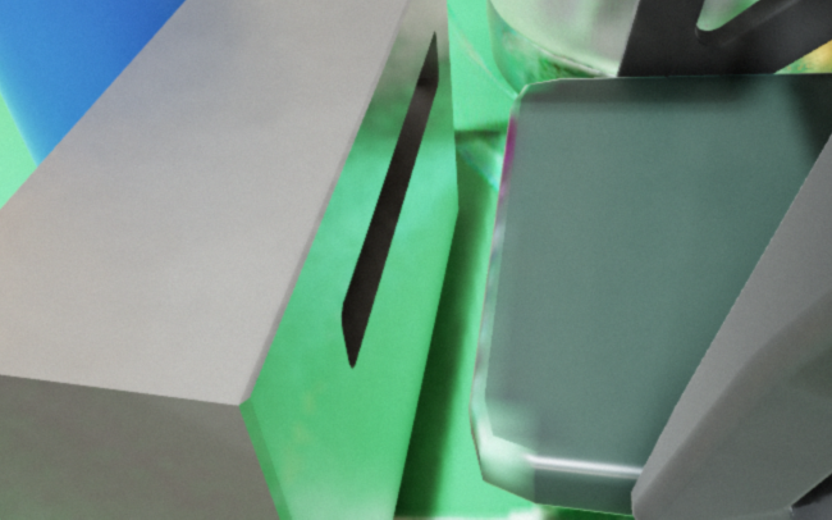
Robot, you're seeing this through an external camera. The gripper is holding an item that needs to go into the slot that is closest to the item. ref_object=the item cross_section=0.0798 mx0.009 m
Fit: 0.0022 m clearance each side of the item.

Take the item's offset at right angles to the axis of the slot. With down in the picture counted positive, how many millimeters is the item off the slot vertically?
11 mm
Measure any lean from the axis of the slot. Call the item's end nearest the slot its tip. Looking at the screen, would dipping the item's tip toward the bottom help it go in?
No
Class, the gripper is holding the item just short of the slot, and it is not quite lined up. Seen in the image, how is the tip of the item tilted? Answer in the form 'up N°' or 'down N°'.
down 2°
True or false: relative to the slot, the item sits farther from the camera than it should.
False
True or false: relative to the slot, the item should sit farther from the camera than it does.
True
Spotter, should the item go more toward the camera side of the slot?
No
